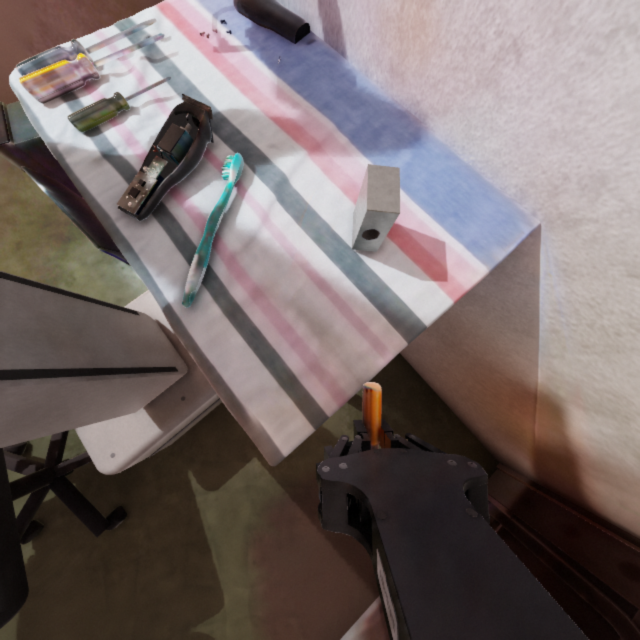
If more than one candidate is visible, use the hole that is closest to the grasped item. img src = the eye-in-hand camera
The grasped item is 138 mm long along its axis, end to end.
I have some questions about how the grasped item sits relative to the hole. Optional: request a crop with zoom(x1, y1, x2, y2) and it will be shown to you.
zoom(190, 200, 510, 520)
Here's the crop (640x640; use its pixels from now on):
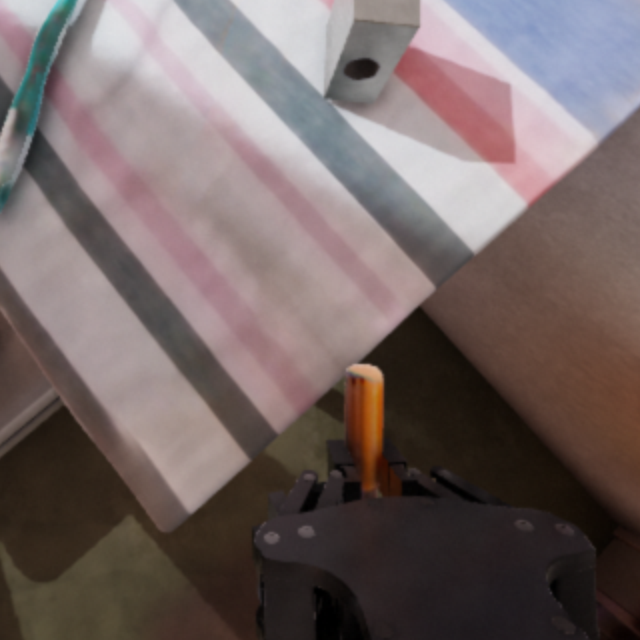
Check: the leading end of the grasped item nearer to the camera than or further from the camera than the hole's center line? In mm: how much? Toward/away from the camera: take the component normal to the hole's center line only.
2 mm further
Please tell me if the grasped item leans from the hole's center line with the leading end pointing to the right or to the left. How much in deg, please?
1° left
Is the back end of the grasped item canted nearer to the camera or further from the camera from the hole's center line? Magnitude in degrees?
15° further
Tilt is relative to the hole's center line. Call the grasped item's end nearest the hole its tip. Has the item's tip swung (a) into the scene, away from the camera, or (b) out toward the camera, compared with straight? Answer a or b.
b
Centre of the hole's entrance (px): (361, 69)
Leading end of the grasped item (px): (363, 366)
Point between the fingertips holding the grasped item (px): (358, 460)
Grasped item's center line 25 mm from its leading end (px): (363, 426)
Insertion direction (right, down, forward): [0.07, -0.97, 0.21]
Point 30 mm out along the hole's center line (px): (360, 127)
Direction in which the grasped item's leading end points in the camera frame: [-0.01, -1.00, -0.04]
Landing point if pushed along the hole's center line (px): (368, 71)
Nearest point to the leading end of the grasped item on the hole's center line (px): (355, 366)
